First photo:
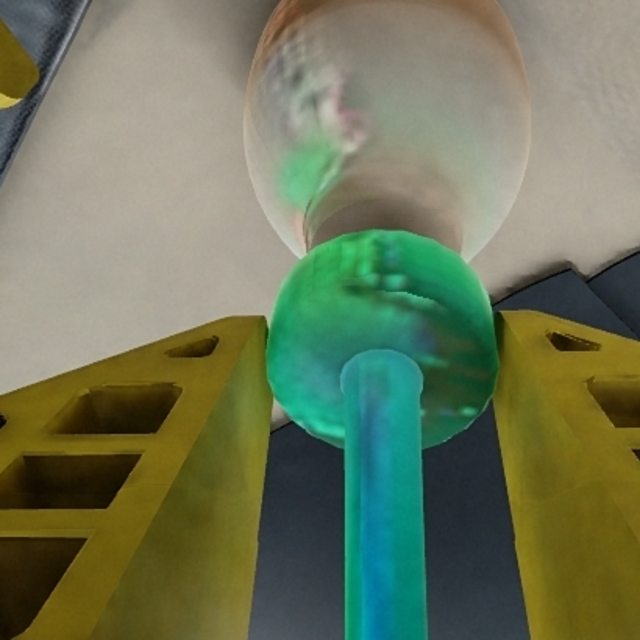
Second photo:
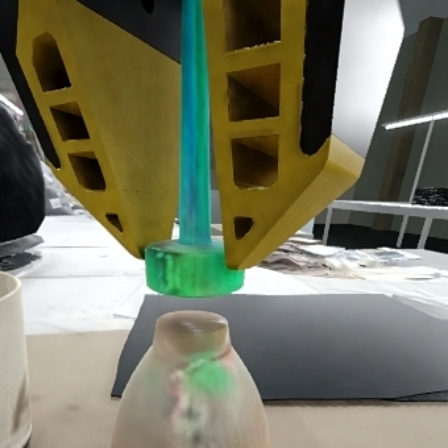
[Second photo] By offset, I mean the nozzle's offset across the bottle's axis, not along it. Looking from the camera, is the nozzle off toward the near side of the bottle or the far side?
Far side

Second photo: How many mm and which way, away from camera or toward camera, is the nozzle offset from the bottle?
1.3 mm away from the camera.

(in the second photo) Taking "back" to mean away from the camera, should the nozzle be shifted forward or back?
forward

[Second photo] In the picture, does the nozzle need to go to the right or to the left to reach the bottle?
It needs to go to the left.

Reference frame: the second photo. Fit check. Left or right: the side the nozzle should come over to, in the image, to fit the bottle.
Left
